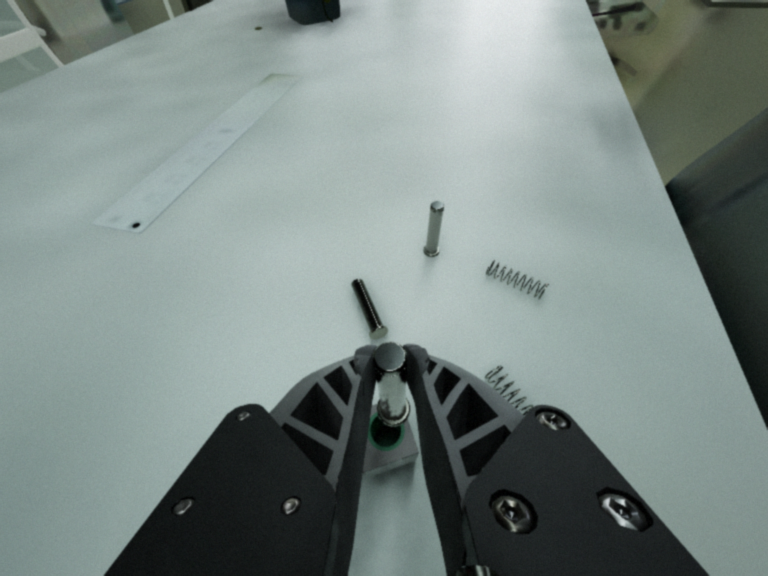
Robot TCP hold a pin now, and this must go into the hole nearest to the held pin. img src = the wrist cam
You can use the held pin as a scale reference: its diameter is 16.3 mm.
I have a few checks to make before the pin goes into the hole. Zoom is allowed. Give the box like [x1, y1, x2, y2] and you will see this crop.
[320, 330, 450, 460]
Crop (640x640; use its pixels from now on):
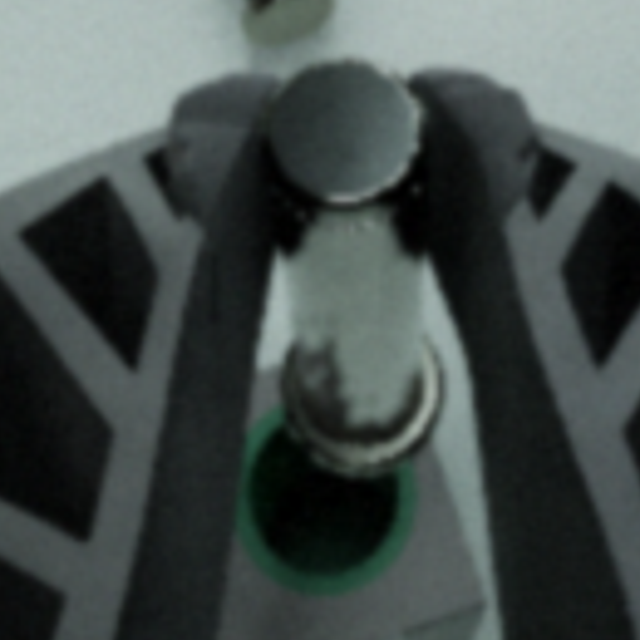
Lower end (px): (362, 390)
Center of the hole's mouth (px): (323, 490)
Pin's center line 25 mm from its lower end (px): (356, 300)
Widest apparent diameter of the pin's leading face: 169 px
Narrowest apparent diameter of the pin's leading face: 162 px
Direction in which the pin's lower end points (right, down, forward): [0.05, 0.63, 0.78]
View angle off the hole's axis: 10°

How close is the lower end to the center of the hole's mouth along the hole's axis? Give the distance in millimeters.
Hard to tell from nearly end-on: probably 23 to 43 mm. A side view would help.
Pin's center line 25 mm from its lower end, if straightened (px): (358, 318)
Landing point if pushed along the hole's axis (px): (365, 456)

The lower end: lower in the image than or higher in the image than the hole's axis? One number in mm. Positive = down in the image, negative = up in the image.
-3.6

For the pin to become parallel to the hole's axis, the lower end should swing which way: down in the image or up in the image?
Up

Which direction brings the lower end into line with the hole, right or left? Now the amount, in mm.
5.1 mm left

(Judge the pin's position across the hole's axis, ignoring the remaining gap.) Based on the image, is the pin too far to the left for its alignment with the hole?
No

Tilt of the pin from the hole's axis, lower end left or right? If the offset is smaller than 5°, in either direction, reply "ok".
ok
